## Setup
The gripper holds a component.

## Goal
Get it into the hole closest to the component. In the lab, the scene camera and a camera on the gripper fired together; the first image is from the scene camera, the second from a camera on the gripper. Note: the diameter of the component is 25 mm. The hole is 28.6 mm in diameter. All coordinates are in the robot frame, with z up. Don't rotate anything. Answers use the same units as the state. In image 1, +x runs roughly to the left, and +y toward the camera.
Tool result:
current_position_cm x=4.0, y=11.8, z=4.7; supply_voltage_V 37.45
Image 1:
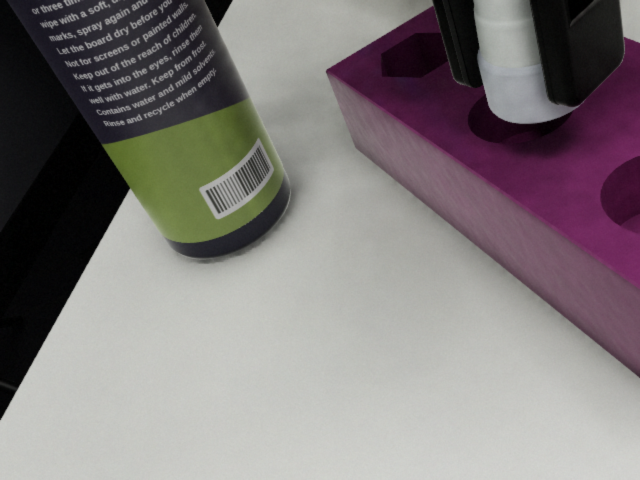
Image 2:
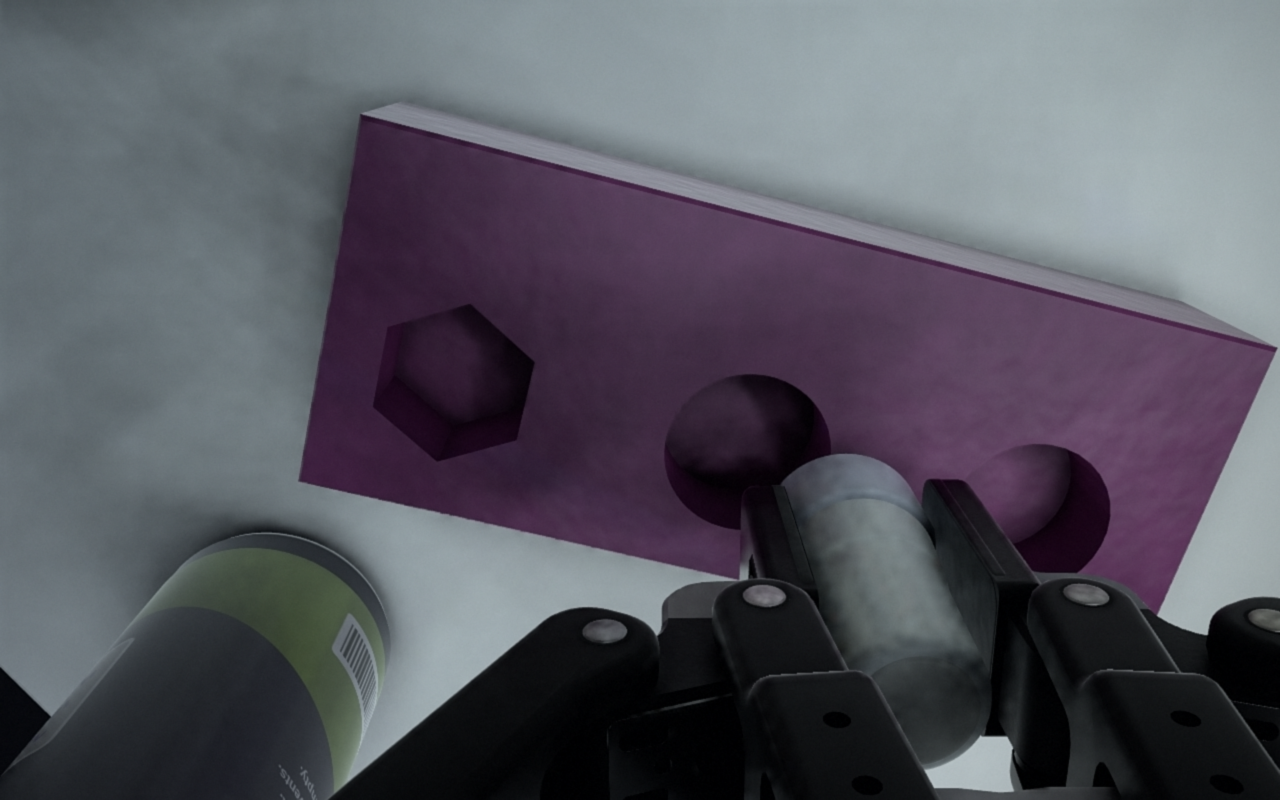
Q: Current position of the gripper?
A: x=4.0, y=11.8, z=4.7
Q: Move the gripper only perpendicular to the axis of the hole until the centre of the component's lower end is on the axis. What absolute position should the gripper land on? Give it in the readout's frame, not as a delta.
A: x=4.4, y=10.3, z=4.7
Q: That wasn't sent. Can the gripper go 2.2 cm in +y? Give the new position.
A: x=4.0, y=14.0, z=4.7
